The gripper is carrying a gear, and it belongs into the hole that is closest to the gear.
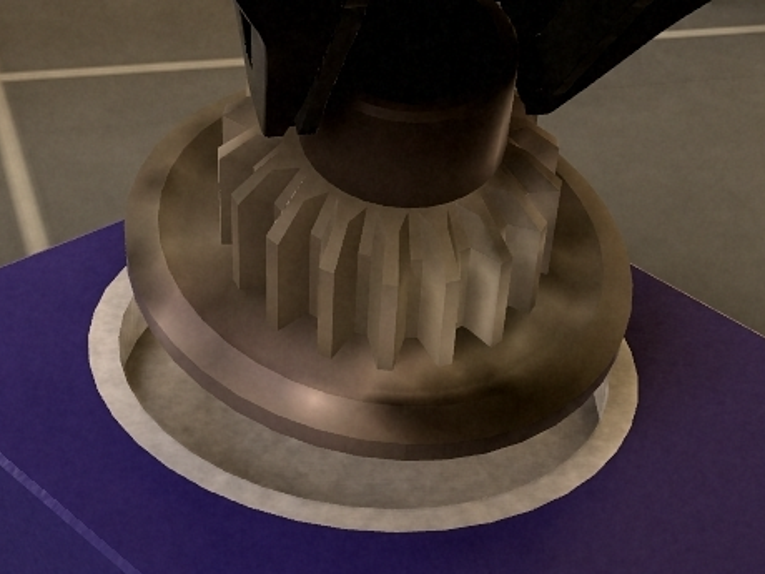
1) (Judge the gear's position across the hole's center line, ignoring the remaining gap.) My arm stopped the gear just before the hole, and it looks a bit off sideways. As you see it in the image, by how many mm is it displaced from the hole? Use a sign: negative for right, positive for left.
-1.2 mm
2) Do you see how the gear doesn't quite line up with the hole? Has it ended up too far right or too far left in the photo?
It's ended up too far right.
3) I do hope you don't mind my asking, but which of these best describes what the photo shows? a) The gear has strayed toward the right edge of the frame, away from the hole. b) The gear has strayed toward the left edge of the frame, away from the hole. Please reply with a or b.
a
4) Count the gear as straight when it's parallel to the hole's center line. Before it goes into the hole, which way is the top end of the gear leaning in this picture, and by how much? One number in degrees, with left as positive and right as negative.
-3°
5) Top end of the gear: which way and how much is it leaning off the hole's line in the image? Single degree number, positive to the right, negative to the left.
3°
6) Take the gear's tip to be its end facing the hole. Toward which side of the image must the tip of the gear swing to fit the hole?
Right
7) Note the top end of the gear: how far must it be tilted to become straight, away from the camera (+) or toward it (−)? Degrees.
13°
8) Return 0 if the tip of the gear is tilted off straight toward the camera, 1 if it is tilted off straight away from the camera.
1
